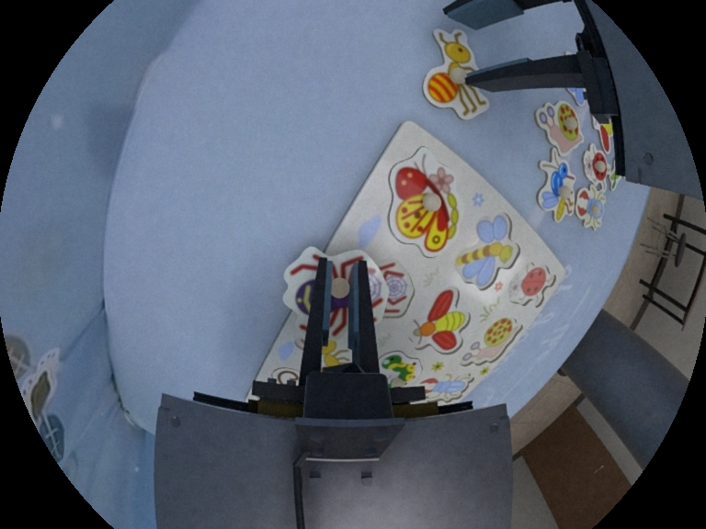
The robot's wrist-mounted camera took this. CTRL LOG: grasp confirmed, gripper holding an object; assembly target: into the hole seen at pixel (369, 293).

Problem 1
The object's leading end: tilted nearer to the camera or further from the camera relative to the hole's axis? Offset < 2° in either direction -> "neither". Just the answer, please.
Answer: Further
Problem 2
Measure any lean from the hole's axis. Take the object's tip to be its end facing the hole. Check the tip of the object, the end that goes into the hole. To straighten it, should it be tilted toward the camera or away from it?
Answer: Toward the camera
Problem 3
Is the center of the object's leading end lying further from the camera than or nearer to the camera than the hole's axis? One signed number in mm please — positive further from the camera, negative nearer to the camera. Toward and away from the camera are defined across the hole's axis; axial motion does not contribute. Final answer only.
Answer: -14.3
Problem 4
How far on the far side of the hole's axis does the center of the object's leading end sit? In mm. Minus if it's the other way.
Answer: -14.3
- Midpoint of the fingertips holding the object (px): (340, 275)
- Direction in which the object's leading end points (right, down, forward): [-0.10, 0.03, 0.99]
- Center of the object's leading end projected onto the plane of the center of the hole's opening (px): (334, 281)
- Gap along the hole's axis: 18.0 mm
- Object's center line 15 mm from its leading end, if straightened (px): (335, 305)
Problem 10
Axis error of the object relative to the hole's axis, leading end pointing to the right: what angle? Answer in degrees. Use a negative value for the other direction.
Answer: -5
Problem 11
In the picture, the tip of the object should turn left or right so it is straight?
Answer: right
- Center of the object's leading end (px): (335, 293)
